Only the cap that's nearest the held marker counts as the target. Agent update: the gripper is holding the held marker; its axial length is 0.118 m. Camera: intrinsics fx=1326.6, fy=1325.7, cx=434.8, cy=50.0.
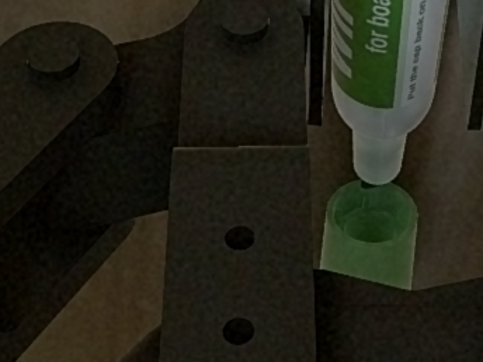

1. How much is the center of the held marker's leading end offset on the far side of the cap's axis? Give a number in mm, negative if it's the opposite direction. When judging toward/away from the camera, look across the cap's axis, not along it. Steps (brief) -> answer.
Leading end at (370, 186), cap at (372, 212)
Gap along the axis ≈ 0.5 mm
Pushed straight in, it lands at (370, 188)
Its miss has a component of 23.7 px away from the camera
Scale that way ≈ 4.37 px/mm
Offset = 23.7 / 4.37 = 5.4 mm
Final answer: 5.4
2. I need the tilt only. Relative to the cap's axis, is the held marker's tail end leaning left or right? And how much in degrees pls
Left, 1 degree
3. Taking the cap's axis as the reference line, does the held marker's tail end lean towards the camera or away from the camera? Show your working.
If it were straight, the held marker would be seen about 42° from end-on
It's seen about 30° from end-on
Its tail end leans 42 - 30 = 12° towards the camera, so its leading end points away from the camera
Final answer: Towards
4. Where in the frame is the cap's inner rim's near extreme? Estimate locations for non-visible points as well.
(369, 242)
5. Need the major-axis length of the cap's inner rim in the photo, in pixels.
79 px
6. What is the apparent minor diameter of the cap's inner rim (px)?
59 px
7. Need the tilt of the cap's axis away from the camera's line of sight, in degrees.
41 degrees
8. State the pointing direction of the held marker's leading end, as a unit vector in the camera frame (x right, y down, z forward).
[-0.08, 0.59, 0.80]
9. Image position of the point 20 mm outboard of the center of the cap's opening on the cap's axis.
(380, 130)
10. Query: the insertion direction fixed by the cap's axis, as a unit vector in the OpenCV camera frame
[-0.10, 0.74, 0.67]
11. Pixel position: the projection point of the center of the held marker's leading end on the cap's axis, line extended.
(372, 210)
